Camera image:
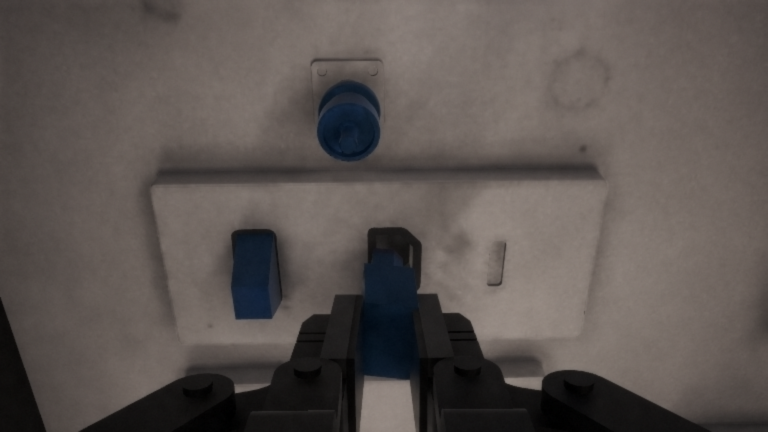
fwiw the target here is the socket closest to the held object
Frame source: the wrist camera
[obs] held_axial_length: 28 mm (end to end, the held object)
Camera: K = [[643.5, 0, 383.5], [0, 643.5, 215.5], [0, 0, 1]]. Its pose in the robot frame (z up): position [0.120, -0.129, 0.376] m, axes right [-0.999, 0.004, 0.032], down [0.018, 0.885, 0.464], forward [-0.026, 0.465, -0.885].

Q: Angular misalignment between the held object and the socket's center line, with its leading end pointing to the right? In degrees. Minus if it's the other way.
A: +1
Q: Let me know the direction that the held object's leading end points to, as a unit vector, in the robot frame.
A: [-0.02, 0.01, -1.00]
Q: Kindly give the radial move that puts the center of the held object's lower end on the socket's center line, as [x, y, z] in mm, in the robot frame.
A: [-2.6, -1.9, 0.0]
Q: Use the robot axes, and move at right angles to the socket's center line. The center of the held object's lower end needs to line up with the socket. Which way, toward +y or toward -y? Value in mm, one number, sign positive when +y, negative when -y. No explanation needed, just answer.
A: -2
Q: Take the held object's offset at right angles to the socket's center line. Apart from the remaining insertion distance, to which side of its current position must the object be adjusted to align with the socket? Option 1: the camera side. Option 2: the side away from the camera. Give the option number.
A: 1
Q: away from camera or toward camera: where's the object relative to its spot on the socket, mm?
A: away from camera, 2 mm
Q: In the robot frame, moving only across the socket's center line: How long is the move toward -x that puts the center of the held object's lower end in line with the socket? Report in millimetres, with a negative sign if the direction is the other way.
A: +3
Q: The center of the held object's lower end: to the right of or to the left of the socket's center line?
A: left
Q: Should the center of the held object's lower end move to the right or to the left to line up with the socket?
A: right
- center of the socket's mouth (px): (394, 265)
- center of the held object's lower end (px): (385, 277)
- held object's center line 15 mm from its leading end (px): (385, 310)
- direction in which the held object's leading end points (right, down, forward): [-0.01, -0.46, 0.89]
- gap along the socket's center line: 3 mm
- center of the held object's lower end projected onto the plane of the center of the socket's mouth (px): (385, 271)
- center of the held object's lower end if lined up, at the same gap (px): (395, 270)
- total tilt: 1°
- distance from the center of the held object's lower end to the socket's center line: 3 mm
